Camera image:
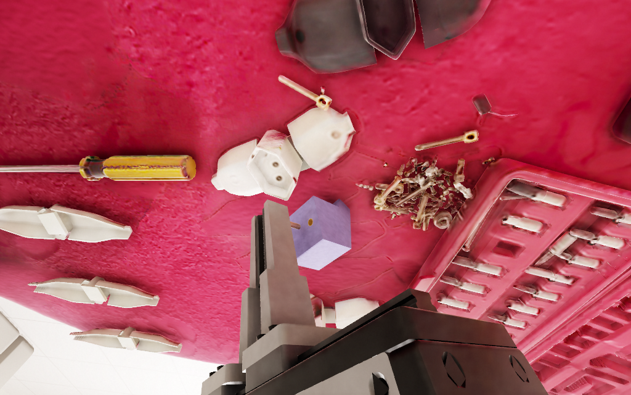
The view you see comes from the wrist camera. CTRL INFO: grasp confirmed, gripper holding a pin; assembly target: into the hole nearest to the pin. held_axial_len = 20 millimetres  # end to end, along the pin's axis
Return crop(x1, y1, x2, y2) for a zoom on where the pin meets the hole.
crop(250, 160, 350, 260)
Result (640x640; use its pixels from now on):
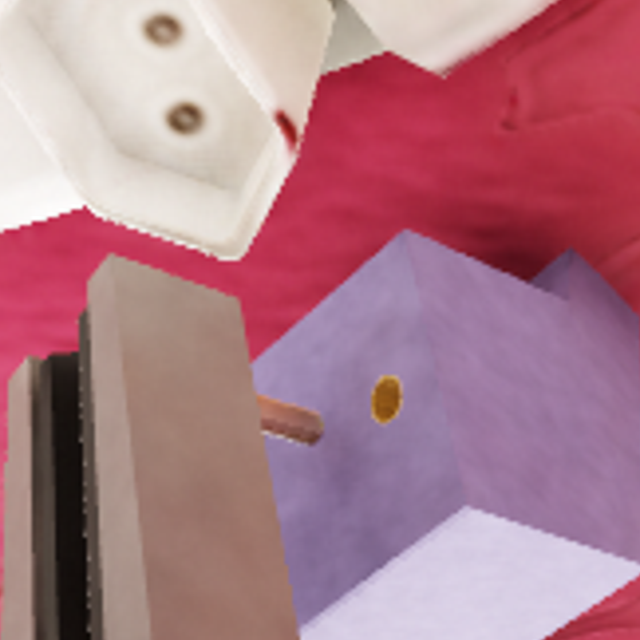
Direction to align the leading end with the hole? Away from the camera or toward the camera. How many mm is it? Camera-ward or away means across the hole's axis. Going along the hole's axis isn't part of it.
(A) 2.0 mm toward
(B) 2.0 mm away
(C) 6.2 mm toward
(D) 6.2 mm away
C
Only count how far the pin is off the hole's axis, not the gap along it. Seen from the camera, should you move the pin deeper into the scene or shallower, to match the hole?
Shallower
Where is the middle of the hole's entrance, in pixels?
(386, 398)
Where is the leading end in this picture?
(317, 429)
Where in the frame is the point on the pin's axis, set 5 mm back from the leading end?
(279, 419)
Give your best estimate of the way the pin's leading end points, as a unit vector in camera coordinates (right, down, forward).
[0.71, 0.26, 0.66]
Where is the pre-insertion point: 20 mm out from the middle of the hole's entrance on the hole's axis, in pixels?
(221, 337)
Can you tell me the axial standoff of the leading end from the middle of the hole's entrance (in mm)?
2.1 mm
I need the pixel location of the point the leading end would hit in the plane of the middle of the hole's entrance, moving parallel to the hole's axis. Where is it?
(333, 435)
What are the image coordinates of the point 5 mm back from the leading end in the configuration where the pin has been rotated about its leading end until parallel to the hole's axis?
(277, 415)
